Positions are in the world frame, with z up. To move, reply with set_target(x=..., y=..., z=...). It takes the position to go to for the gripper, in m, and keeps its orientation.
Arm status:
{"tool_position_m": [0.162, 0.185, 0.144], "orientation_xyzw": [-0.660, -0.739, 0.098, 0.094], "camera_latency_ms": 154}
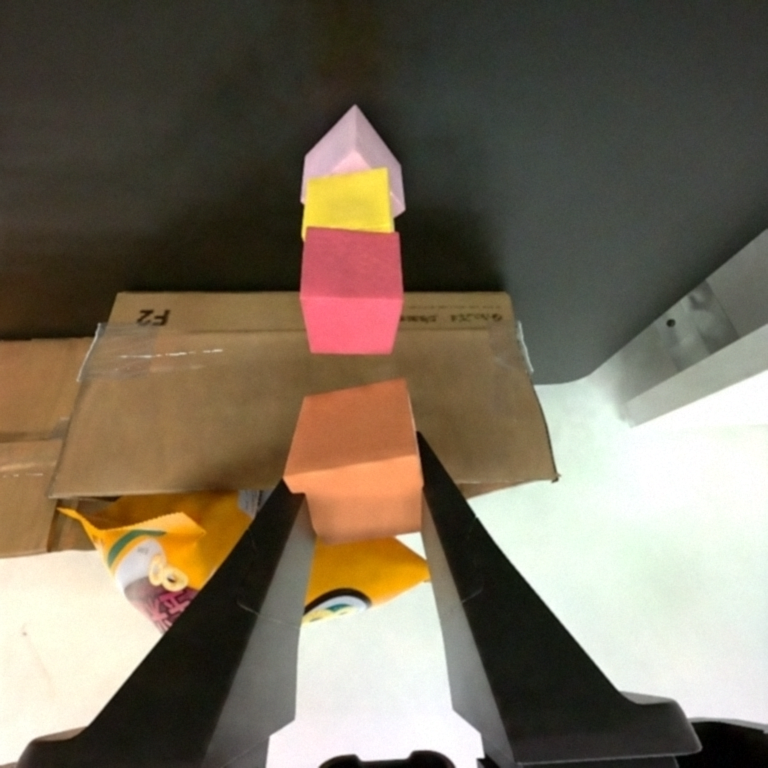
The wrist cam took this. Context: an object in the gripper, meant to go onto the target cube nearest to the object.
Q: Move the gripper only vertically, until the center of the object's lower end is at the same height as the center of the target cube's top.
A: set_target(x=0.162, y=0.185, z=0.110)
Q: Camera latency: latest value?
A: 154 ms
